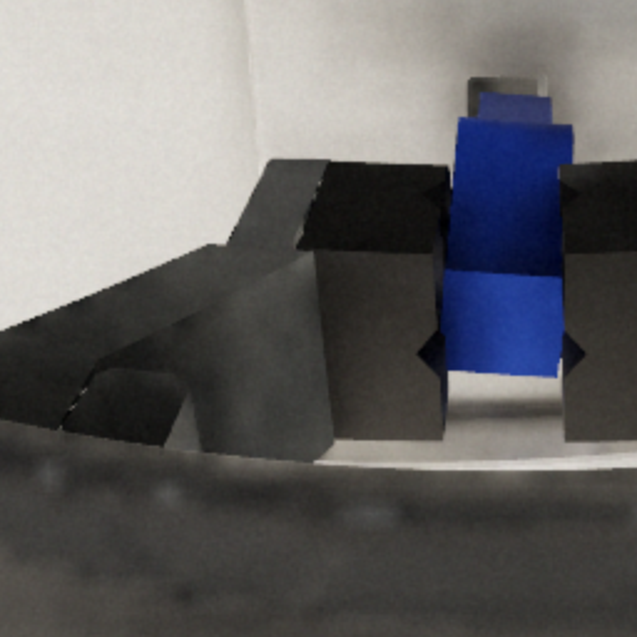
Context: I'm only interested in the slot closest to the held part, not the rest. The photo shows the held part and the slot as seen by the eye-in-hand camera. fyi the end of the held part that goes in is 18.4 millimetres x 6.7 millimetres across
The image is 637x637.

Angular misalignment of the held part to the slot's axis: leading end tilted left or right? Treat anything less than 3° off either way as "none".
right

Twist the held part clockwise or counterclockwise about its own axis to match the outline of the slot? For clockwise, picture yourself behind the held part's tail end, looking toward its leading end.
counterclockwise

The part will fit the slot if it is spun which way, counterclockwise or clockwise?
counterclockwise

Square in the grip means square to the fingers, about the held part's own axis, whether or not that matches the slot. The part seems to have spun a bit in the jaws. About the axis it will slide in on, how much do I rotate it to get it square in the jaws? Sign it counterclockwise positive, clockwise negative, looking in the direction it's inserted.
5°

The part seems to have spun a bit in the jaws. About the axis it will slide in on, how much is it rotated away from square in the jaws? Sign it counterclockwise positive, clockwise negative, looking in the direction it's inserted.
-5°

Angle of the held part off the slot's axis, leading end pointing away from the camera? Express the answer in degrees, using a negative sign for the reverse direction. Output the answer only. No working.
1

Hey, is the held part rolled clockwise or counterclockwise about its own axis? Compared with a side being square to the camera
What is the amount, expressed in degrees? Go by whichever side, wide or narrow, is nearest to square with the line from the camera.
clockwise, 2°

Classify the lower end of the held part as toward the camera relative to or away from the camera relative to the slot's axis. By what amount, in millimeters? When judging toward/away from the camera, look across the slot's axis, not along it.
away, 0.1 mm
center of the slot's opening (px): [508, 165]
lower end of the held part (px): [508, 180]
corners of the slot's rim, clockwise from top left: [466, 77], [545, 74], [547, 245], [472, 248]
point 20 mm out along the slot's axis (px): [519, 273]
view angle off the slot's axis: 28°
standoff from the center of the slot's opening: 2.9 mm
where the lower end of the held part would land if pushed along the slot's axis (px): [507, 166]
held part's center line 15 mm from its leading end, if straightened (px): [517, 261]
